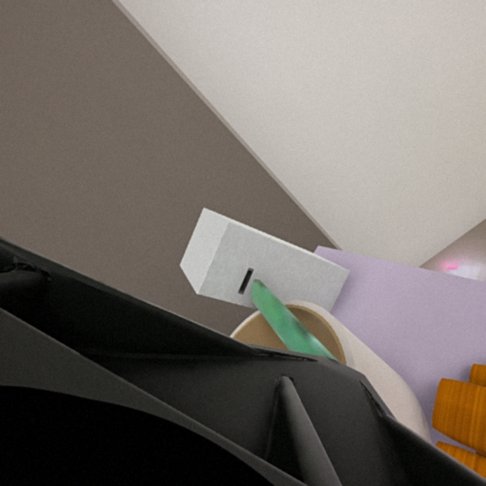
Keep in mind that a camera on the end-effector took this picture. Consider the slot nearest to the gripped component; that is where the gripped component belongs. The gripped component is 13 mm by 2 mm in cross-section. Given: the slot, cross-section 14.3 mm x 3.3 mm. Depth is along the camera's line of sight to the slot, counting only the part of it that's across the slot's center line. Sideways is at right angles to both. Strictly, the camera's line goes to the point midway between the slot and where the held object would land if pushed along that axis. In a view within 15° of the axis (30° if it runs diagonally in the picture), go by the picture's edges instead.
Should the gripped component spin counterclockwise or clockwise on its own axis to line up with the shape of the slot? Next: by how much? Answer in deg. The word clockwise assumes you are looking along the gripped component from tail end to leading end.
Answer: clockwise, 12.9°
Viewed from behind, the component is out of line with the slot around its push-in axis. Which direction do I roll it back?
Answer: Clockwise
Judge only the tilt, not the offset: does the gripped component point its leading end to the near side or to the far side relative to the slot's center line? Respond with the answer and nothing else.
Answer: far side
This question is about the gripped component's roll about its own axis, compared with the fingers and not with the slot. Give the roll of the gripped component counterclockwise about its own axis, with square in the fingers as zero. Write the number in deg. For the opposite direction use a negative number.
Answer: 10.0
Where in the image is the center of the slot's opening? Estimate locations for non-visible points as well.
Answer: (245, 281)
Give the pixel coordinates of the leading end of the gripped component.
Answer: (252, 286)
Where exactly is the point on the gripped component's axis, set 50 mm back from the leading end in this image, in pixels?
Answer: (290, 331)
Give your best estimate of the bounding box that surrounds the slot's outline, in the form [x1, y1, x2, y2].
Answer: [239, 269, 252, 292]
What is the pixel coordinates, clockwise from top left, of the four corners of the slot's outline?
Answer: (248, 269), (252, 271), (243, 292), (239, 291)
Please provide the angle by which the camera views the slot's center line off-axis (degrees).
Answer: 32.9°
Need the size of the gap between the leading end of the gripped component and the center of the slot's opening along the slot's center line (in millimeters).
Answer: 9 mm
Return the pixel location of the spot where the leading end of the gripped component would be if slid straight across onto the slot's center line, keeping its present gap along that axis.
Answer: (252, 287)
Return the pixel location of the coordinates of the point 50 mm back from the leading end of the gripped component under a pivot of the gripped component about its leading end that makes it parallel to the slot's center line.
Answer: (301, 332)
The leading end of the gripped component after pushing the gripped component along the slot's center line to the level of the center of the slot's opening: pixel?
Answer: (246, 281)
